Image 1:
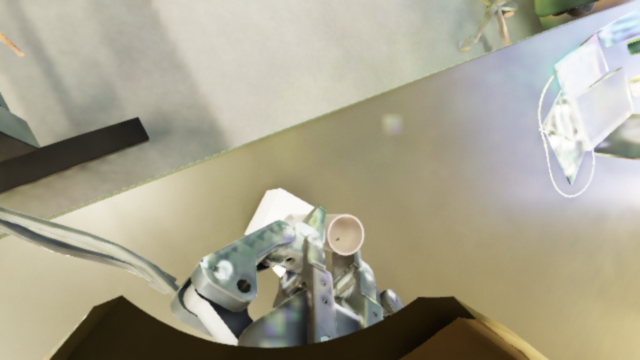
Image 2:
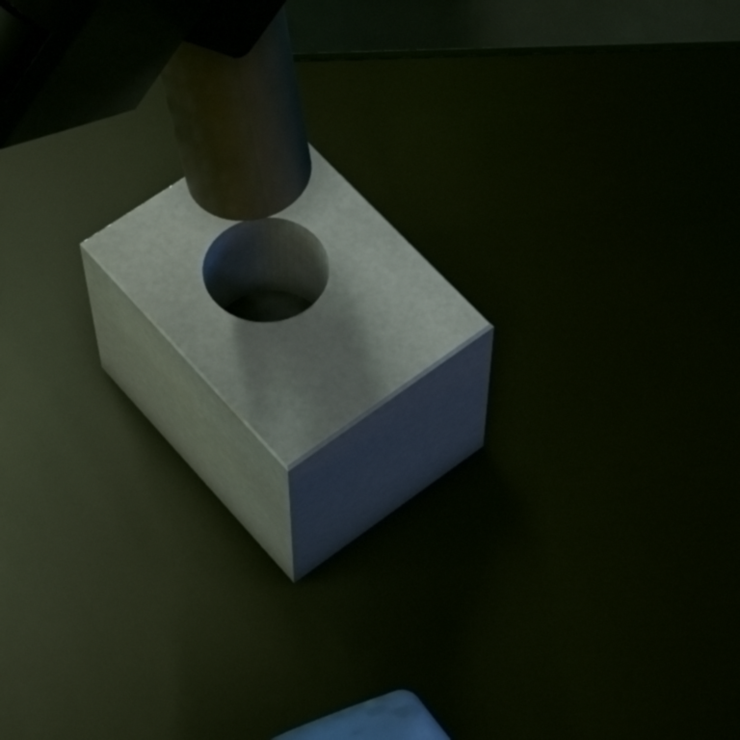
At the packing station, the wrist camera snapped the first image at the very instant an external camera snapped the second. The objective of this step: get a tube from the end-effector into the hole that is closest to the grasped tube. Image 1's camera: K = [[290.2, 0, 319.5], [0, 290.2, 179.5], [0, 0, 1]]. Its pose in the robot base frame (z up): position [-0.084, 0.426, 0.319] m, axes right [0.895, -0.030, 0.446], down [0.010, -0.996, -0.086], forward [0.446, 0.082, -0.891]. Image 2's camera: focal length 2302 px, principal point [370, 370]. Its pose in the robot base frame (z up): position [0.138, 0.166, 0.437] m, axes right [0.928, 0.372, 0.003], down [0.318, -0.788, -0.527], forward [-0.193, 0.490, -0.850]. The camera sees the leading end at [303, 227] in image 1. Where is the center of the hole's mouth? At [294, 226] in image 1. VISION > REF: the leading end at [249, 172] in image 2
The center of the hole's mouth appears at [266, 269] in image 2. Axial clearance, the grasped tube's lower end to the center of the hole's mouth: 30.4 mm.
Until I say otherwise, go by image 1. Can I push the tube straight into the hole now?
No. Swing the tube's tail end 7° to the far side, pivoting on its leading end. Move the tube 2.9 mm to the far side. Then push it straight in.
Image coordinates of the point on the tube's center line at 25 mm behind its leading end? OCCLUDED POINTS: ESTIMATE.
[312, 229]
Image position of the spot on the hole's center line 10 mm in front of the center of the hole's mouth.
[297, 227]
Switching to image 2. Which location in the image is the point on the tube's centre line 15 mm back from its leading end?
[238, 120]
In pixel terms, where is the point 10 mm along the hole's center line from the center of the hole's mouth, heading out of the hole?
[264, 240]
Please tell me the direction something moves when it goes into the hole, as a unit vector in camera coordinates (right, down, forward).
[0.00, 0.53, 0.85]
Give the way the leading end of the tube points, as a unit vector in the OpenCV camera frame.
[0.09, 0.58, 0.81]
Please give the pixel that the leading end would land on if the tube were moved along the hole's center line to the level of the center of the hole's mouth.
[255, 261]
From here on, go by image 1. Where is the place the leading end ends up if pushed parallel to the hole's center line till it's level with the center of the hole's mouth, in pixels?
[291, 226]
